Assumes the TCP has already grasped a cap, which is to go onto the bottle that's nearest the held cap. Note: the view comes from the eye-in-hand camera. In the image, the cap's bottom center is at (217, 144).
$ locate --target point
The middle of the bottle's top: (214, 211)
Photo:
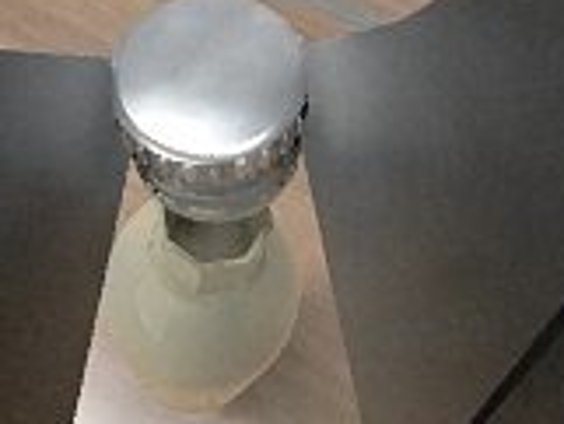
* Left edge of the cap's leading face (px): (138, 136)
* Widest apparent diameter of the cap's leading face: 163 px
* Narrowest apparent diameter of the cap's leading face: 148 px
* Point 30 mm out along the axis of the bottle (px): (223, 154)
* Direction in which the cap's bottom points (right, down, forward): [0.05, 0.50, 0.87]
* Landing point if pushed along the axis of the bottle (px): (212, 188)

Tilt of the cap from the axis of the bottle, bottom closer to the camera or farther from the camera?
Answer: Farther

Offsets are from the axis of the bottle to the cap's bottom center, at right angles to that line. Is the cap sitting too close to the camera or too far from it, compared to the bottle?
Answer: Too far

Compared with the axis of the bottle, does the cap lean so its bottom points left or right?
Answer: Right
